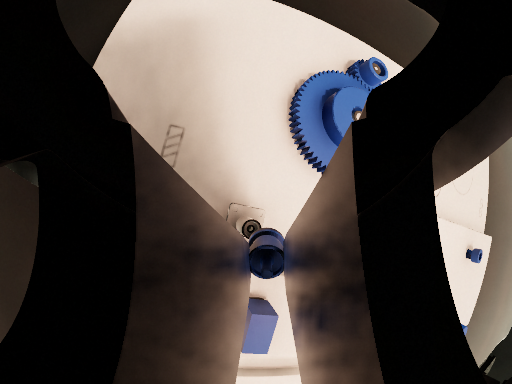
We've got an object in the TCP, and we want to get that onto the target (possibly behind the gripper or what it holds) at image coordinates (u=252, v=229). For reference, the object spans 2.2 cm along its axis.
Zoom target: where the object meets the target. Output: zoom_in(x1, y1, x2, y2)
zoom_in(200, 200, 310, 310)
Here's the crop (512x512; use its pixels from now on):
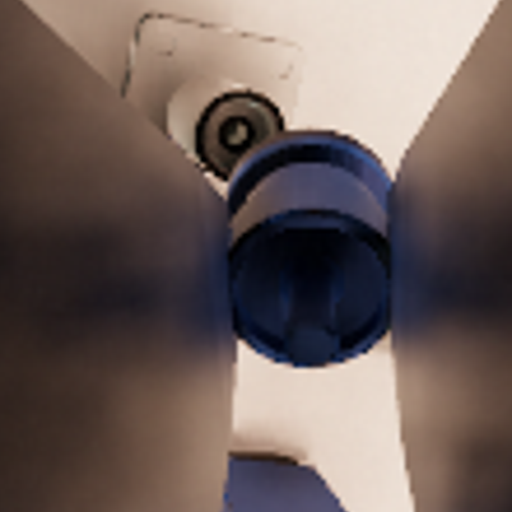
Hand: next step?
Tilt the object's back end 16 degrees right and 12 degrees toward the top of the picture, pivoting on its leading end. Shift the object 5 mm left and 5 mm toward the top of the picture. Then slide it straight on.
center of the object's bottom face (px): (310, 206)
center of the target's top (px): (242, 137)
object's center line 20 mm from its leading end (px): (311, 327)
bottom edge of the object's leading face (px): (309, 281)
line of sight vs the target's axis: 16 degrees
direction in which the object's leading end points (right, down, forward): [0.04, -0.21, 0.98]
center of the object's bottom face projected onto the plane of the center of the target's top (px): (293, 193)
